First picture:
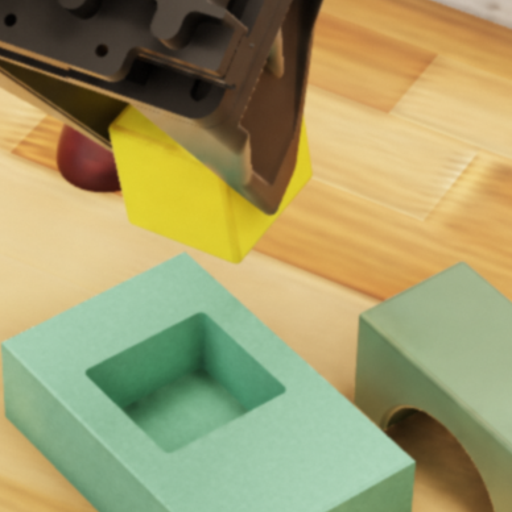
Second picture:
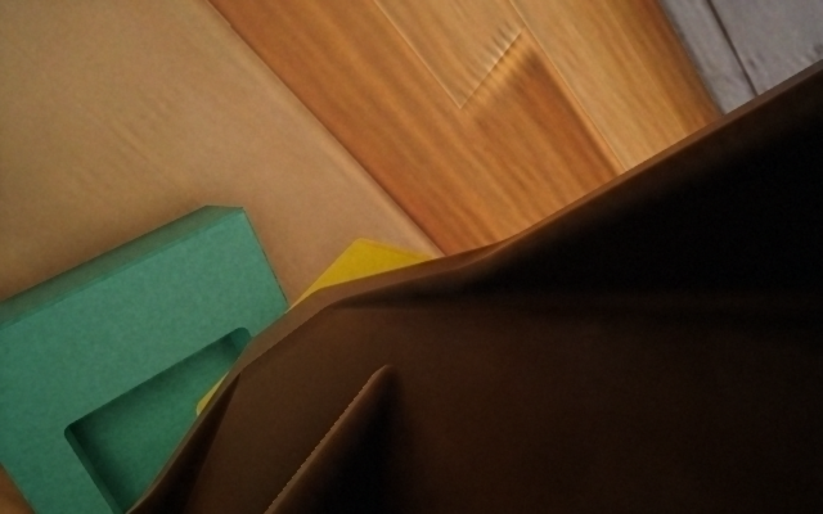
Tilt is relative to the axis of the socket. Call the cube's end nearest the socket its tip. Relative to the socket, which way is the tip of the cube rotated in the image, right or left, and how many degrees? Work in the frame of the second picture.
Right, 8.5 degrees
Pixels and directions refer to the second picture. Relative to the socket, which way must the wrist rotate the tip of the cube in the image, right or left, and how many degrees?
Left, 8.5 degrees
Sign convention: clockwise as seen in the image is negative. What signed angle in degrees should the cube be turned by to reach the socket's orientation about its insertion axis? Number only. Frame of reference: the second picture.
-19.5
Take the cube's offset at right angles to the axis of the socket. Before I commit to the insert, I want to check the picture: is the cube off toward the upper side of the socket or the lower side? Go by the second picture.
It's off toward the upper side in the picture.
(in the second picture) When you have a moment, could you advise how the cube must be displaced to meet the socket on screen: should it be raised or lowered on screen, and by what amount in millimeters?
Lowered, 17.7 mm
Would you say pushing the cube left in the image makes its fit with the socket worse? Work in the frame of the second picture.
No
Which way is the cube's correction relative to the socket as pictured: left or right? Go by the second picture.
Left
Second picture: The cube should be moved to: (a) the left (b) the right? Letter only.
a
